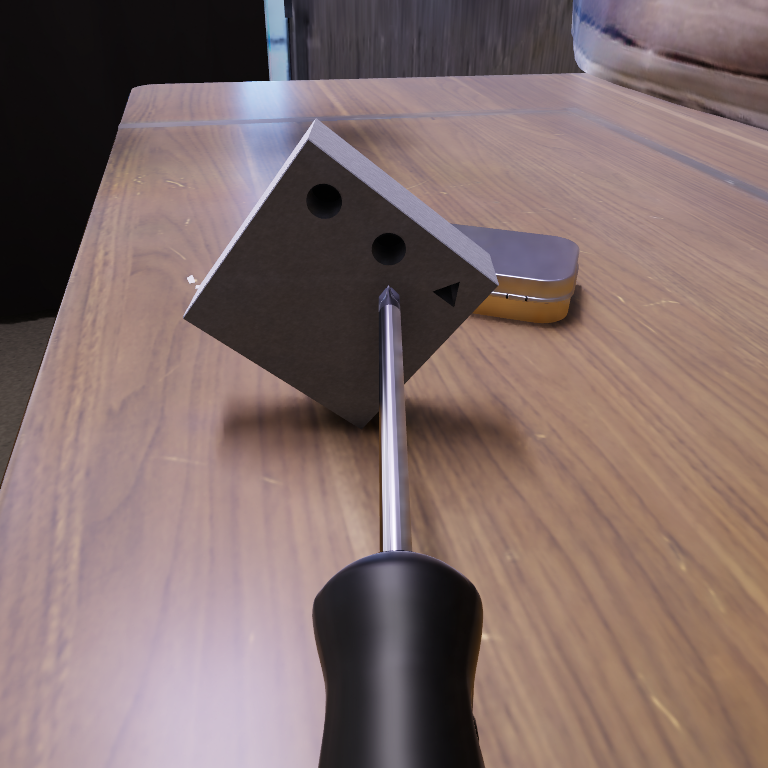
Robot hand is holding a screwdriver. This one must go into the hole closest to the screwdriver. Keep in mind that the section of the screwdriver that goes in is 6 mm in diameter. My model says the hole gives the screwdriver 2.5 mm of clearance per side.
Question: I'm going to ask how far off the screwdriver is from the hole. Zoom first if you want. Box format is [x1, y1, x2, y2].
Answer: [330, 200, 490, 360]
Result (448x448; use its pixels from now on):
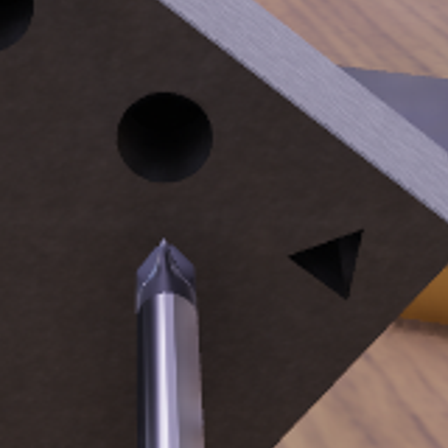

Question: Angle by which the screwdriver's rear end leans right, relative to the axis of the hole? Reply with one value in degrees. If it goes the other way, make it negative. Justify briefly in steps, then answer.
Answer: Leading end at (165, 246)
20 mm back along its center line: (167, 352)
If it were straight, that would be at (164, 336)
The difference has a component of 2.6 px right
At about 10.49 px/mm, that's 2.6 / 10.49 = 0.2 mm
Its rear end leans asin(0.2 / 20) = 1° that way, so its leading end points left
So: 1

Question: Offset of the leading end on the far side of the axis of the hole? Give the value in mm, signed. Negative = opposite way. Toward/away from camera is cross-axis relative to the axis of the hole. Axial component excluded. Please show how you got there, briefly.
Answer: Leading end at (165, 246), hole at (164, 138)
Gap along the axis ≈ 23.9 mm
Pushed straight in, it lands at (165, 157)
Its miss has a component of 18.7 px away from the camera
Scale that way ≈ 8.28 px/mm
Offset = 18.7 / 8.28 = 2.3 mm
So: 2.3

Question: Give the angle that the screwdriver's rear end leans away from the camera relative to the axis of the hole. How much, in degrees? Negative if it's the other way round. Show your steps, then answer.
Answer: If it were straight, the screwdriver would be seen about 25° from end-on
It's seen about 30° from end-on
Its rear end leans 30 - 25 = 5° away from the camera, so its leading end points towards the camera
So: 5

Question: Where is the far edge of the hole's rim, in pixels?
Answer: (164, 183)

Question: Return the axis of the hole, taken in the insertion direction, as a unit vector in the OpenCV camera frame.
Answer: [0.01, -0.54, 0.84]

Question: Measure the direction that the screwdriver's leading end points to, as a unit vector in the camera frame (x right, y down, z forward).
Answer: [-0.01, -0.61, 0.79]
